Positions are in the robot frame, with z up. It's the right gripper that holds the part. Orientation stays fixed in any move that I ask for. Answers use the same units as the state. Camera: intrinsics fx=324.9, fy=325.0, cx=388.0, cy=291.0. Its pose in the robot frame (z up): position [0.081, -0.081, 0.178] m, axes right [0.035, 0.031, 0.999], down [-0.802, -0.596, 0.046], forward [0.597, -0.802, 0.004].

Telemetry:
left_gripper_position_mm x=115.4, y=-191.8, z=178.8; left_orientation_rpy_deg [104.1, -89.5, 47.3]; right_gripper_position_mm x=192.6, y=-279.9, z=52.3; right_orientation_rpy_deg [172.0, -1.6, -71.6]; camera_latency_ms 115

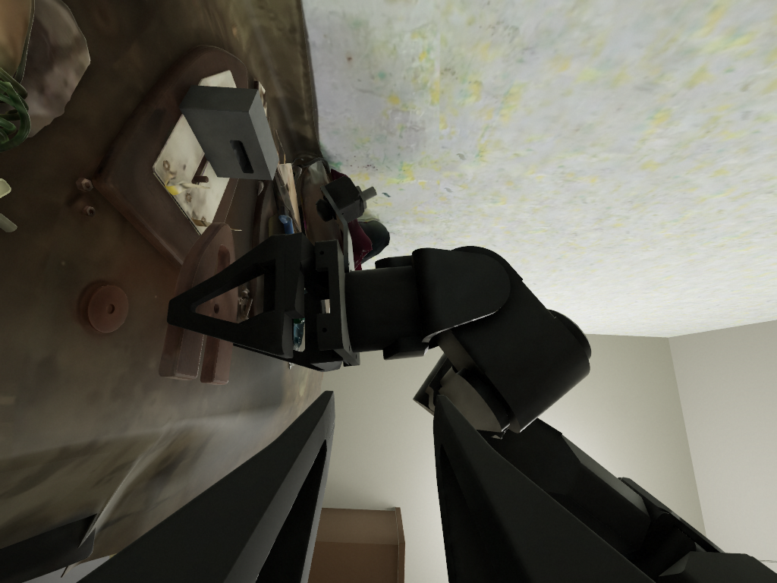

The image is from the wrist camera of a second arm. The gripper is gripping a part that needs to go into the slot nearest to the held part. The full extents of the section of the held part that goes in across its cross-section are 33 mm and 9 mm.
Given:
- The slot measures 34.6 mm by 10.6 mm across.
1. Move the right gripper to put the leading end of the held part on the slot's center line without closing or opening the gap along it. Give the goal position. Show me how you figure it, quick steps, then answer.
Now at x=192.6, y=-279.9, z=52.3
Move by x=-0.2, y=1.5, z=-4.2
x: 192.6 - 0.2 = 192.4
y: -279.9 + 1.5 = -278.4
z: 52.3 - 4.2 = 48.1
Answer: x=192.4, y=-278.4, z=48.1
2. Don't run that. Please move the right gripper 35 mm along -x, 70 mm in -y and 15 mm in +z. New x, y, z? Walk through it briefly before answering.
Now at x=192.6, y=-279.9, z=52.3
Move by x=-35.0, y=-70.0, z=15.0
x: 192.6 - 35.0 = 157.6
y: -279.9 - 70.0 = -349.9
z: 52.3 + 15.0 = 67.3
Answer: x=157.6, y=-349.9, z=67.3
